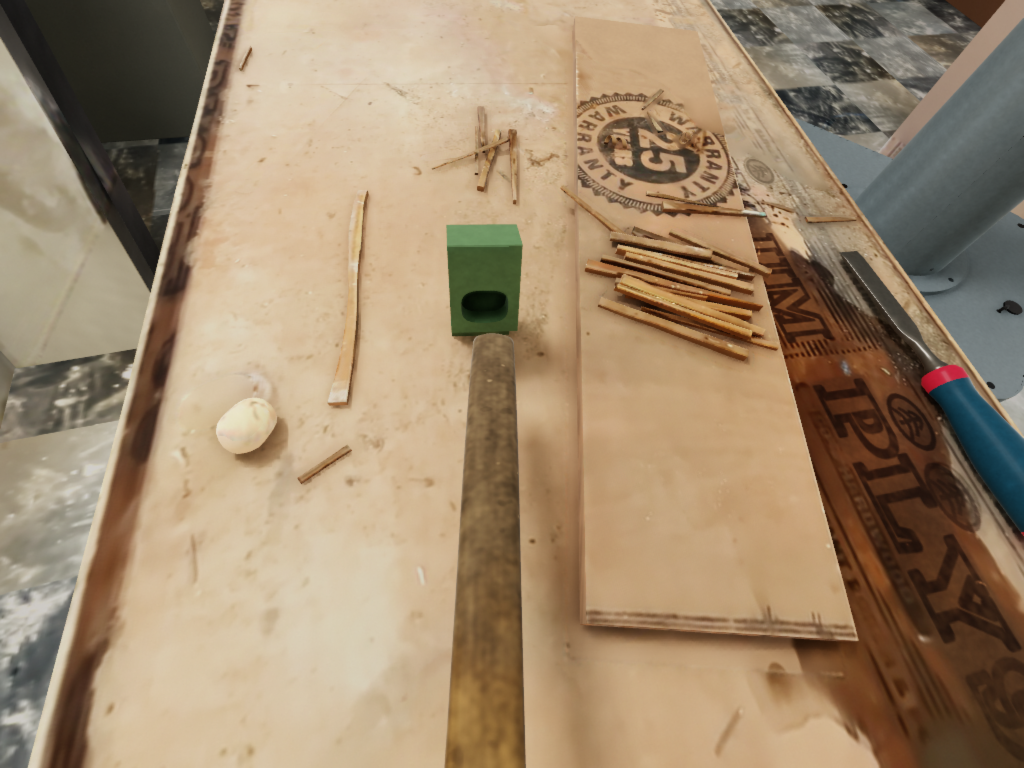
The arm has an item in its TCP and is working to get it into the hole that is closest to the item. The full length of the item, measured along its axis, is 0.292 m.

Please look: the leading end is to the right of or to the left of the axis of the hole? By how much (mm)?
2.2 mm right

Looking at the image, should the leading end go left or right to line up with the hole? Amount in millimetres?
2.2 mm left

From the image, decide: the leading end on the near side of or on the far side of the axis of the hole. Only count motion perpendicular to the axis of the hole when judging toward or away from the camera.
far side

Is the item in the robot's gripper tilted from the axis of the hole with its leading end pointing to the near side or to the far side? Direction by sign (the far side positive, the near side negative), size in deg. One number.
-1

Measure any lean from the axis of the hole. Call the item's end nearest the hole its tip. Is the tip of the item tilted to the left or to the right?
The tip is tilted to the right.

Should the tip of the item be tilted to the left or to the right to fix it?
The tip should be tilted to the left.

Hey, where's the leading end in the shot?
(493, 342)

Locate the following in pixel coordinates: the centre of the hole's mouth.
(484, 307)

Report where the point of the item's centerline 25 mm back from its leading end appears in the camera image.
(492, 370)

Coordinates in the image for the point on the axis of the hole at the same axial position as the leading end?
(489, 338)

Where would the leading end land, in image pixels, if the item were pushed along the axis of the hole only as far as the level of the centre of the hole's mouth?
(488, 311)

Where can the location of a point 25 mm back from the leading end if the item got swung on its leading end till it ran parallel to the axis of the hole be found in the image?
(497, 369)
